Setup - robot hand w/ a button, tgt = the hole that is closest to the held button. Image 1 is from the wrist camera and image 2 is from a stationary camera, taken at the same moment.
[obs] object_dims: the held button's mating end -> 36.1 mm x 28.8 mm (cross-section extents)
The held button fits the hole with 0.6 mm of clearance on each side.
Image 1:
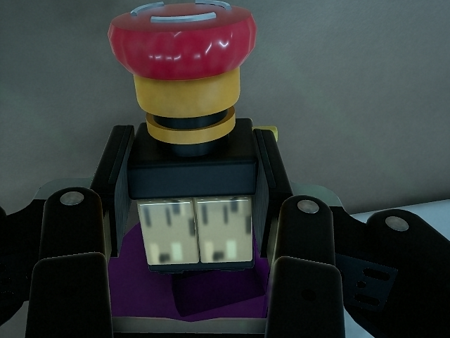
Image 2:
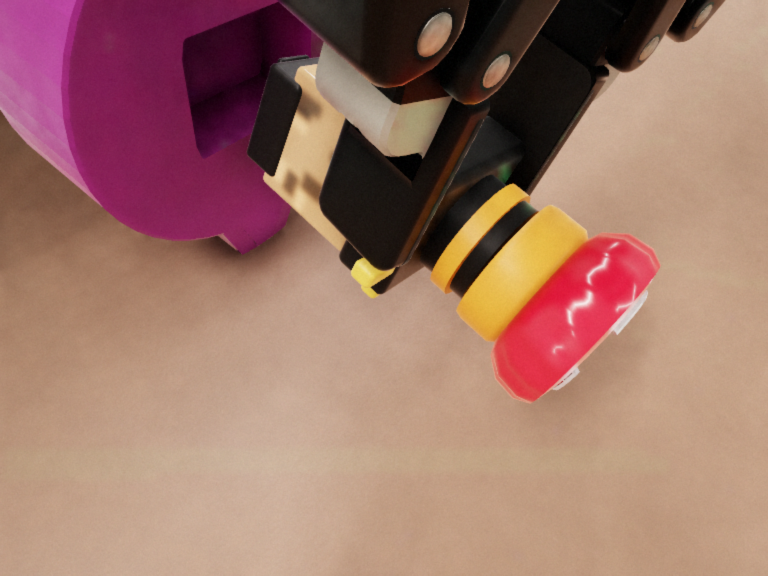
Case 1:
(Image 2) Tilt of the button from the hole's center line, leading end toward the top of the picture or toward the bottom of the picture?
up

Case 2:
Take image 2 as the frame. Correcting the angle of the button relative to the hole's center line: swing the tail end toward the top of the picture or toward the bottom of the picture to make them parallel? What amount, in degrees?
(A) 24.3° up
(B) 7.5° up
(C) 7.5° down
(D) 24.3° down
B

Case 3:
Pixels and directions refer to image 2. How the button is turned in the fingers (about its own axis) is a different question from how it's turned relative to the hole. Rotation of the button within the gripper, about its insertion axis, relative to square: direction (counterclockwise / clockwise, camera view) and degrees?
clockwise, 2.6°

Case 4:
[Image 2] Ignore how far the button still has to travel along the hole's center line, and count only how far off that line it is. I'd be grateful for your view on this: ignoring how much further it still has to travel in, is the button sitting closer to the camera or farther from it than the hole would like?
farther

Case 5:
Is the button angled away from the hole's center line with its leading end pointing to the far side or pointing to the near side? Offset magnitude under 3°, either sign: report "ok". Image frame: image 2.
near side

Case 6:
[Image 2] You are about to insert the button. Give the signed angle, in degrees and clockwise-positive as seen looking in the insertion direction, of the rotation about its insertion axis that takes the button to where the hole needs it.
-14.8°

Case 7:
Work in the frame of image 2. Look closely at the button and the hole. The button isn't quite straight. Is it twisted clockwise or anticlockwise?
clockwise
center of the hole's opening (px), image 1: [218, 271]
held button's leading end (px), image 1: [202, 251]
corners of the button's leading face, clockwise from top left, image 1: [158, 232], [249, 229], [253, 272], [150, 275]
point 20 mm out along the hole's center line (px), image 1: [215, 236]
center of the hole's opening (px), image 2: [254, 76]
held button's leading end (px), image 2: [309, 95]
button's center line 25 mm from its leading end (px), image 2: [387, 161]
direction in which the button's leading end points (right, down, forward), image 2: [-0.71, -0.66, 0.23]
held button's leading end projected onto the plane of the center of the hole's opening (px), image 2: [271, 71]
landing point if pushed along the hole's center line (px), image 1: [205, 273]

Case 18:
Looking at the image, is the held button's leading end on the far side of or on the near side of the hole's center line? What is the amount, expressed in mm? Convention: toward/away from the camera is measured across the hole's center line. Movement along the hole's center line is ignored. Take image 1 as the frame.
0.0 mm
